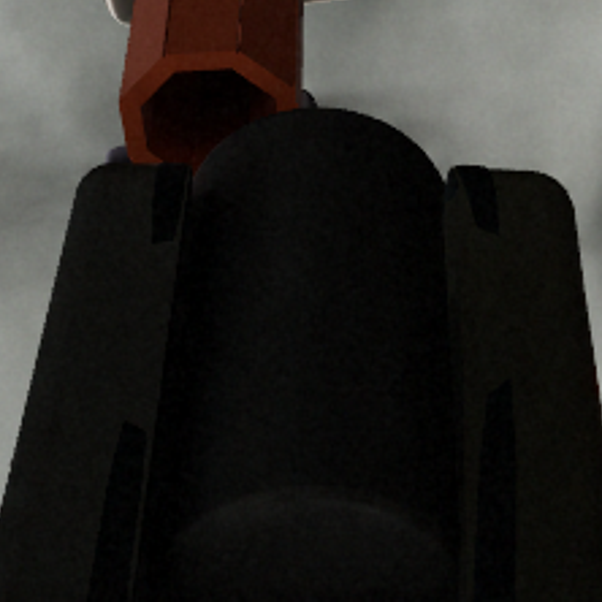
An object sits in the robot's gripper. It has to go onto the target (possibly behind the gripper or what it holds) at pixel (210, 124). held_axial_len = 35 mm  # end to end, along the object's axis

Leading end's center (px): (318, 221)
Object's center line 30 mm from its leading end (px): (315, 560)
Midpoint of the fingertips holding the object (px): (318, 321)
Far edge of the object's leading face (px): (311, 330)
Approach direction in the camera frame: [-0.01, -0.59, 0.80]
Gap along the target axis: 10.1 mm
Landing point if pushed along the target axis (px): (318, 125)
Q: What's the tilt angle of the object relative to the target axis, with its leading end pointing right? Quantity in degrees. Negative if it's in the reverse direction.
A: +1
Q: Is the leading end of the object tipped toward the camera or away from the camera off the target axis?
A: Away
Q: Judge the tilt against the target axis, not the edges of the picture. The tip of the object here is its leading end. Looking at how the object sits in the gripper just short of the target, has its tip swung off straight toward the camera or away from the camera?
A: Its tip has swung 7° away from the camera.
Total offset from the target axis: 7.3 mm
